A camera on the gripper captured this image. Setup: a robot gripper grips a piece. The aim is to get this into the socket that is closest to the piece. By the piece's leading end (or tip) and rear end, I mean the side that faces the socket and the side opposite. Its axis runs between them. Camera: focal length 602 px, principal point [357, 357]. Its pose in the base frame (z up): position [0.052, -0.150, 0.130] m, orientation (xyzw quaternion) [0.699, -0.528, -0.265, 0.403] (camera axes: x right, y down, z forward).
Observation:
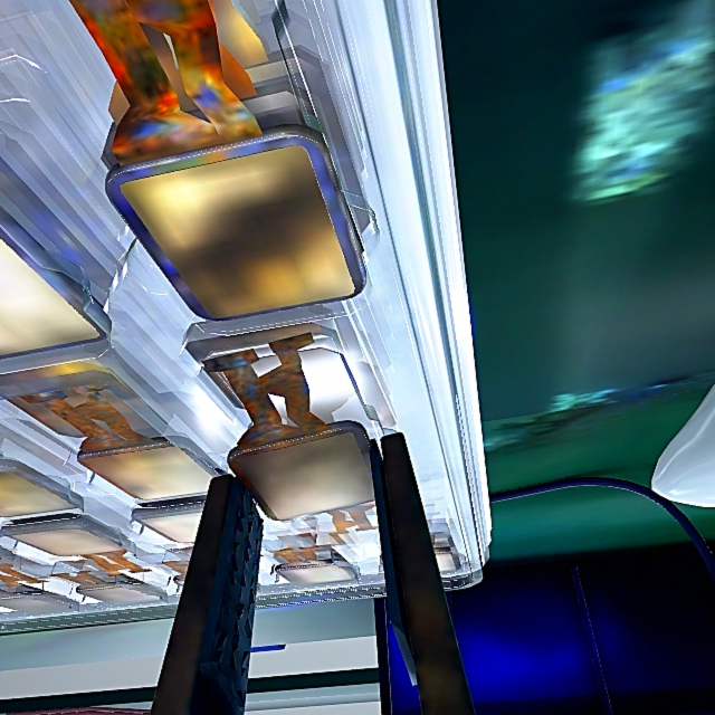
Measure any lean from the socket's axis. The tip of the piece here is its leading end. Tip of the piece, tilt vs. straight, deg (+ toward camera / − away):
-9°
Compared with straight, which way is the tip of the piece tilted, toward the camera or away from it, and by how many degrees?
Away from the camera, 9°
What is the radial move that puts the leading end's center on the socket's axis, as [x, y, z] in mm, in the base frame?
[4.7, 1.2, 0.0]
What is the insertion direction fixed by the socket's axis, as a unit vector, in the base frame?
[0.00, 0.00, -1.00]
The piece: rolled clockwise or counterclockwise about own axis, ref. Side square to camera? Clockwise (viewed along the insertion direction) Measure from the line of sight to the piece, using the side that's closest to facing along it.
counterclockwise
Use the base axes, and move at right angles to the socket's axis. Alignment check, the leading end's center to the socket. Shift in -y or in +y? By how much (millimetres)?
+y, 1 mm
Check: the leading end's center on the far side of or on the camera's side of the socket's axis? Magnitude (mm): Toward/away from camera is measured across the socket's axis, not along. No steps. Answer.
far side, 5 mm
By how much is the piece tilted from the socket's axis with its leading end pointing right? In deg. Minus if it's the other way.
-4
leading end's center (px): [311, 470]
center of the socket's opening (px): [311, 433]
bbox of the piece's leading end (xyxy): [220, 414, 389, 517]
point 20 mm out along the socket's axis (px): [312, 508]
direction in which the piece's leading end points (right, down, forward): [-0.13, -0.74, 0.66]
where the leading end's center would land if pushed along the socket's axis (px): [311, 440]
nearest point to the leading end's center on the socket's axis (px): [311, 463]
